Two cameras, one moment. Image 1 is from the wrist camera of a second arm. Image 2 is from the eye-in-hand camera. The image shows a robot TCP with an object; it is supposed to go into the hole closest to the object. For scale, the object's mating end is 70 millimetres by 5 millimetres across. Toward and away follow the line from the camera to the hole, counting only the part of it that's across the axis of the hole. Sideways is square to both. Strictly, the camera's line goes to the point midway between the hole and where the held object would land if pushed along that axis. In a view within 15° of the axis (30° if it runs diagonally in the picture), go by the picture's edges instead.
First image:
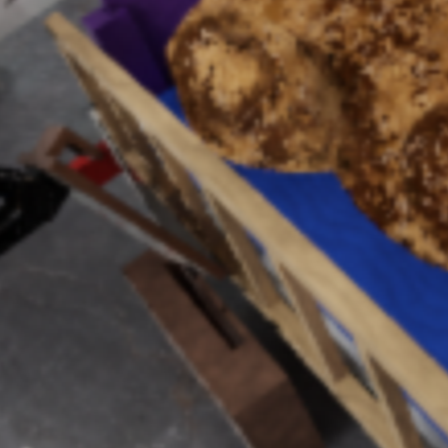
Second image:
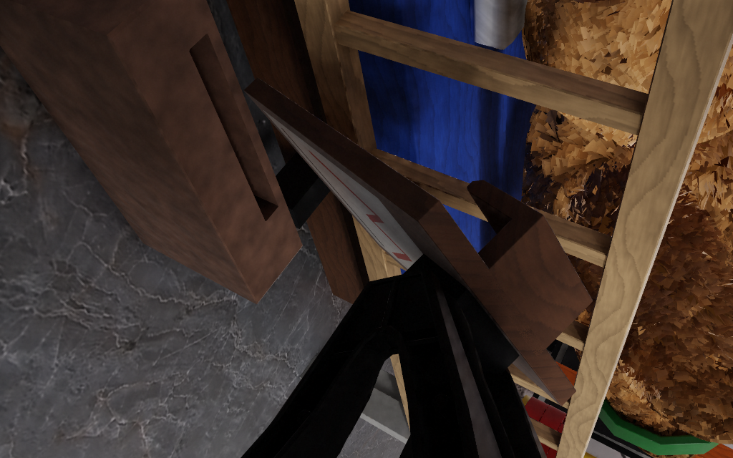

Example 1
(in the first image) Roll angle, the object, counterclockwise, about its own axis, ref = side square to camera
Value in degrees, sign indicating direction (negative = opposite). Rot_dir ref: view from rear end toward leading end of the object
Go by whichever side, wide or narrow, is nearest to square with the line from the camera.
4
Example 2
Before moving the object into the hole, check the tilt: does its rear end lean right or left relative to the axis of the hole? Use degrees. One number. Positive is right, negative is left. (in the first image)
-24
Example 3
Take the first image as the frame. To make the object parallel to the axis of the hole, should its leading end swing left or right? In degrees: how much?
24° left
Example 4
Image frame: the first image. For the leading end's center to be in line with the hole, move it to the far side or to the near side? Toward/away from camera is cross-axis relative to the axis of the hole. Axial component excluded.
far side
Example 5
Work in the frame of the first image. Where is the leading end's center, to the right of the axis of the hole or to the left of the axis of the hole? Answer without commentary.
right
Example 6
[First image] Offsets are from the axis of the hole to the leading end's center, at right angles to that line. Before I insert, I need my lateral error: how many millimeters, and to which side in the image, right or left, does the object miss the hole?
5.3 mm, right
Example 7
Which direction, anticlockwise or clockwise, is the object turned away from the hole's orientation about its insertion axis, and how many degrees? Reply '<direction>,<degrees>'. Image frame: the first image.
anticlockwise,11
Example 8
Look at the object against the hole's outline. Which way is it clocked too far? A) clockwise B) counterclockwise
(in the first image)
B
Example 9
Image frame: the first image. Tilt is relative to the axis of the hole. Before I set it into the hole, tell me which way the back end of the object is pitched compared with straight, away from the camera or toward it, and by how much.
Away from the camera by 17°
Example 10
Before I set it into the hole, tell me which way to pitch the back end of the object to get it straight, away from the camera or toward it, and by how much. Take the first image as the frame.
Toward the camera by 17°
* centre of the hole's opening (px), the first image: [202, 300]
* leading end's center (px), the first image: [194, 263]
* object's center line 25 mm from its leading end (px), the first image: [148, 233]
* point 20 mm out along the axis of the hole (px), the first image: [185, 272]
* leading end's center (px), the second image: [325, 171]
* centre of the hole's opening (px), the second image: [240, 140]
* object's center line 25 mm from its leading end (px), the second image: [366, 204]
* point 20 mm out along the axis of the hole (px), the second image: [293, 162]
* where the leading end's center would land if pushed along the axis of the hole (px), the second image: [255, 142]
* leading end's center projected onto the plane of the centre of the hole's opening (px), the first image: [216, 301]
